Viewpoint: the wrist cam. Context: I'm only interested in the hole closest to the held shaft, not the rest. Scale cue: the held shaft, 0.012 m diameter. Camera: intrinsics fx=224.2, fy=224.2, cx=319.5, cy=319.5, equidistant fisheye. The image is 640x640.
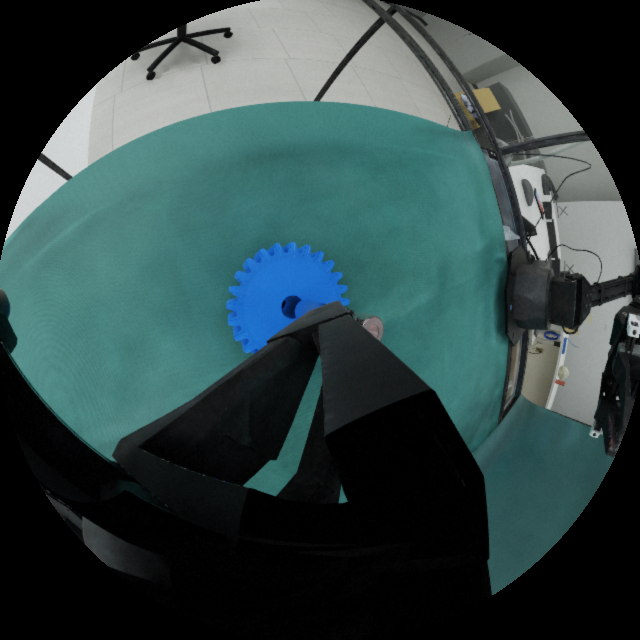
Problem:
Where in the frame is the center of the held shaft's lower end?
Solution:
(304, 310)
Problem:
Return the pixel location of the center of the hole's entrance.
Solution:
(292, 307)
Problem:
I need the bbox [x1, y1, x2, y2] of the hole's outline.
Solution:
[282, 296, 303, 318]
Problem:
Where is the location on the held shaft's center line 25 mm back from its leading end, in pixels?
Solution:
(331, 319)
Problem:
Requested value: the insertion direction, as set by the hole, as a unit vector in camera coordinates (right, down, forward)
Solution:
[-0.39, -0.15, 0.91]
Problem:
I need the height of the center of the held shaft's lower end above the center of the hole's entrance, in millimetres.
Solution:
21.8
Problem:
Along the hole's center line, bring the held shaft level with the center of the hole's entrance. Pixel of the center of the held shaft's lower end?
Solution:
(293, 306)
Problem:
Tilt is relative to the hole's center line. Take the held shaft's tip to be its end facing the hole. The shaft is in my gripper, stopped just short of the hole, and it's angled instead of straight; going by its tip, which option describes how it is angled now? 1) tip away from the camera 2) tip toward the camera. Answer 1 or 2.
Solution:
2
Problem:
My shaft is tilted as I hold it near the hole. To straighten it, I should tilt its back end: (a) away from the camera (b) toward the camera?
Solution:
b
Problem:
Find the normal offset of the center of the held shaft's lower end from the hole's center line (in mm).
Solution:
0.2
